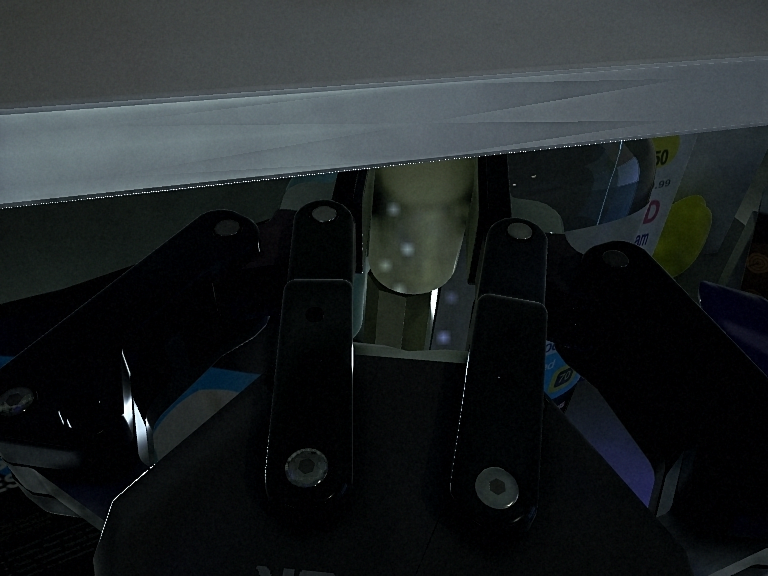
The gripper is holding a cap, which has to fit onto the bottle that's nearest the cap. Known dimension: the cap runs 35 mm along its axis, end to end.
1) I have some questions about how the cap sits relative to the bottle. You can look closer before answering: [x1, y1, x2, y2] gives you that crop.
[250, 90, 540, 380]
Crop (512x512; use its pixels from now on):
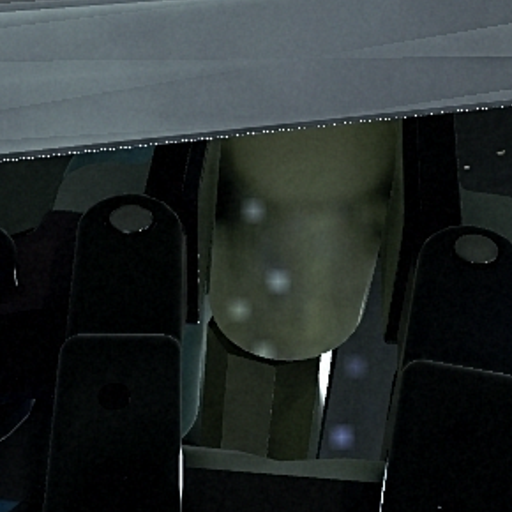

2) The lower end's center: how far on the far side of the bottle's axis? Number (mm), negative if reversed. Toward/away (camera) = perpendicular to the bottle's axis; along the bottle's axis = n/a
-0.3

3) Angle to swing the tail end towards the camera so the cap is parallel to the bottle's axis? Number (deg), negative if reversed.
-14

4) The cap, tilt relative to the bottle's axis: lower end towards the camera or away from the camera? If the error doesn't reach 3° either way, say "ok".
Away

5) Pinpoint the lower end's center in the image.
(286, 301)

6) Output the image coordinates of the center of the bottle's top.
(271, 325)

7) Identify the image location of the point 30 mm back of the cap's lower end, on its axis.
(303, 164)

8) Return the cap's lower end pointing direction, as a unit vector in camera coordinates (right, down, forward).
[-0.04, 0.60, 0.80]

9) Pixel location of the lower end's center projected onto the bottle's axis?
(274, 299)

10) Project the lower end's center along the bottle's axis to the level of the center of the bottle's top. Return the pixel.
(283, 327)
